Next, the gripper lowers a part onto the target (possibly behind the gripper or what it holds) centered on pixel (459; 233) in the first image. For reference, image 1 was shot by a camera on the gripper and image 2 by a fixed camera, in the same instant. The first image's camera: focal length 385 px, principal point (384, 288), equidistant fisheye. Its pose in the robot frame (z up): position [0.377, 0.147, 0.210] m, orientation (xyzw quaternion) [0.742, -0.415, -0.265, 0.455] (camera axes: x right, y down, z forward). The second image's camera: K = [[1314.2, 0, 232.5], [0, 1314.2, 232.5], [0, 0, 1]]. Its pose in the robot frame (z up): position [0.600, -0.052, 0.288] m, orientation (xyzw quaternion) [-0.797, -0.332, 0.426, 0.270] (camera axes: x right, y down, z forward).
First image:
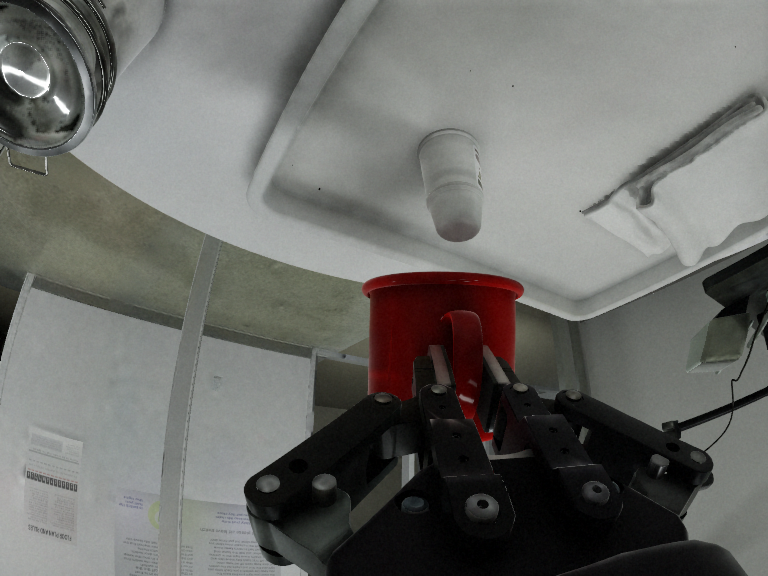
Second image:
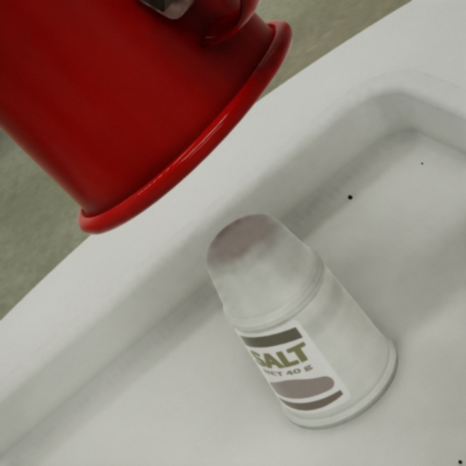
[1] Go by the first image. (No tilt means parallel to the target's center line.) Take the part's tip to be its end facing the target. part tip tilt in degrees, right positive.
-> 4

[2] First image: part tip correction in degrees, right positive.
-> -4

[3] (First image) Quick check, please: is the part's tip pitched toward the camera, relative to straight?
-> Yes

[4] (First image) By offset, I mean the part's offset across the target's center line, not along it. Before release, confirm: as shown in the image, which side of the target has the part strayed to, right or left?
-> Left

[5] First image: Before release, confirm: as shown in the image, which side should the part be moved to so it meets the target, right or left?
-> Right
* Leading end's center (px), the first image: (442, 286)
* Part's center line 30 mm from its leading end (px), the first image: (442, 339)
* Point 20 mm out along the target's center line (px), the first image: (462, 261)
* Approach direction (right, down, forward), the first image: [0.02, -0.90, 0.45]
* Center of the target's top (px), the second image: (237, 236)
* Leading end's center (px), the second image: (190, 132)
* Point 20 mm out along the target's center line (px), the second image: (205, 191)
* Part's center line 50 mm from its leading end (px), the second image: (77, 18)
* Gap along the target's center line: 35.2 mm
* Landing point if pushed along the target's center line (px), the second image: (245, 212)
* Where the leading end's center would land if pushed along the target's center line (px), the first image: (439, 235)
